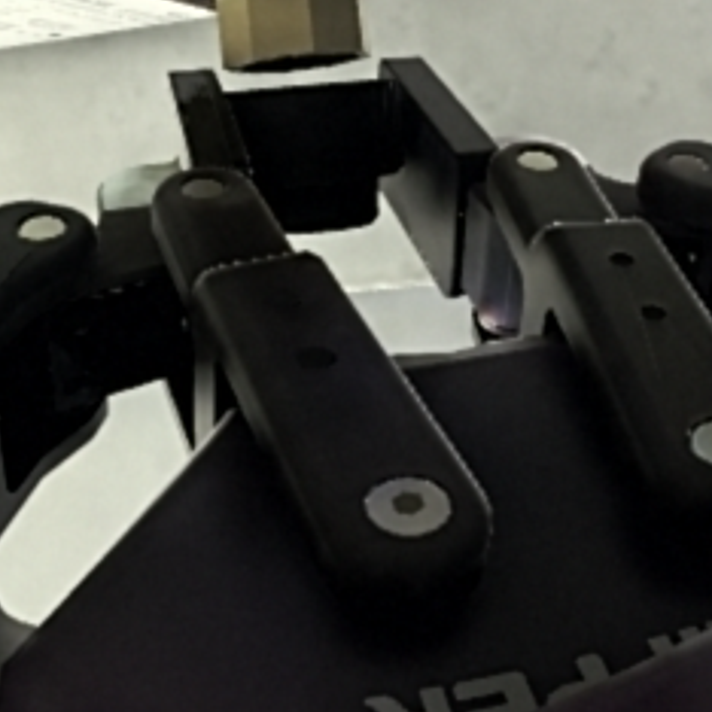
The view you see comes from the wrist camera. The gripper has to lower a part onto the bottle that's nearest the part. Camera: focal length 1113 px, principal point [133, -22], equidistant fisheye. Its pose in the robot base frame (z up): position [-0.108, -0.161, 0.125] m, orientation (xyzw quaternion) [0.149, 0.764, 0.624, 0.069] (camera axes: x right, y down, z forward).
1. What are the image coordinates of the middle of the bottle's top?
[297, 63]
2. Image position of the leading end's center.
[304, 85]
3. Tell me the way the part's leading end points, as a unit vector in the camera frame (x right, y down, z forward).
[-0.07, -0.99, 0.12]
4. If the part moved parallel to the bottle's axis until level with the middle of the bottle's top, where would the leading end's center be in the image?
[302, 63]
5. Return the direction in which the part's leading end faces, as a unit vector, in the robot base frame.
[-0.04, -0.08, -1.00]
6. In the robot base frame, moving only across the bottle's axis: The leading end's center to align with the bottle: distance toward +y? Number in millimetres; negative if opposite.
-0.6
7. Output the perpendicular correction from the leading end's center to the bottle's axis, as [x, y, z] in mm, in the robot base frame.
[0.6, -0.6, 0.0]
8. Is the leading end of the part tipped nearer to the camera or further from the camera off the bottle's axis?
Nearer
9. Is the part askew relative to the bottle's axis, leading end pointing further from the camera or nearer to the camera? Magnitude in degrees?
Nearer, 5°
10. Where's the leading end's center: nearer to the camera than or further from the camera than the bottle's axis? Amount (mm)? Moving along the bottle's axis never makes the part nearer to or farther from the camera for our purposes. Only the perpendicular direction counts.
Can't tell exactly from this view: somewhere between 10.0 mm nearer and 5.0 mm further. I'd look again from closer, or from another side.
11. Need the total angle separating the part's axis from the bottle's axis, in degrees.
5°
